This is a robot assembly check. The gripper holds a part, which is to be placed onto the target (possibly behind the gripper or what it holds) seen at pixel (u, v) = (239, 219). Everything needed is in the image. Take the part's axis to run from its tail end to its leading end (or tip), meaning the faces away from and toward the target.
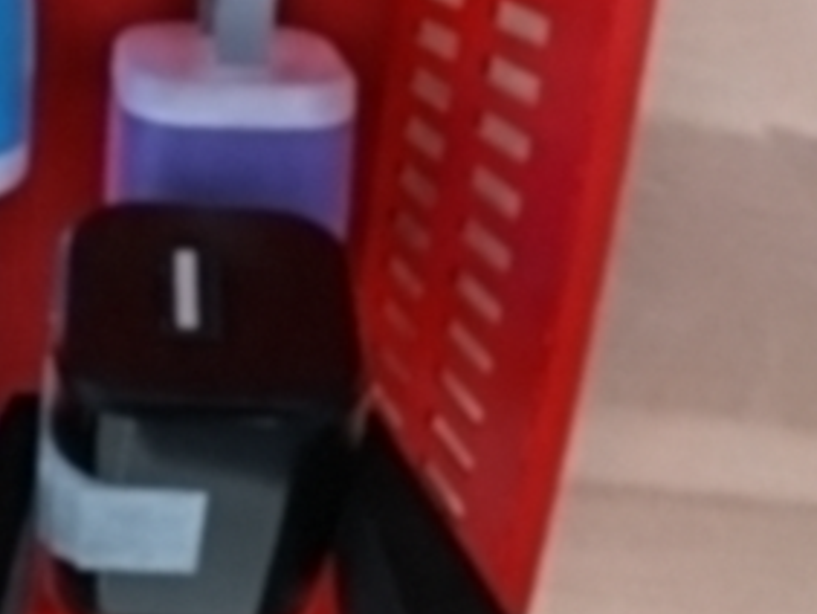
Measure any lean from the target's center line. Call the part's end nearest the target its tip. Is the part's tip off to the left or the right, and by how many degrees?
The right, 8°
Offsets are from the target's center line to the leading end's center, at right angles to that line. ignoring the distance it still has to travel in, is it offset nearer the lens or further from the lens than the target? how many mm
further from the lens, 8 mm
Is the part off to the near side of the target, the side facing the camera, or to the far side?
far
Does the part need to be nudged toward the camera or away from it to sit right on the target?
Toward it
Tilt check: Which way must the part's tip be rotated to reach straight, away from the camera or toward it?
The tip must be rotated 14° away from the camera.
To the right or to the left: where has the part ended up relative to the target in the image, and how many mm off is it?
To the left, 9 mm
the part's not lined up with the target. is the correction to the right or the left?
to the right
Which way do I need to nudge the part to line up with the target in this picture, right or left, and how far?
Right, 9 mm
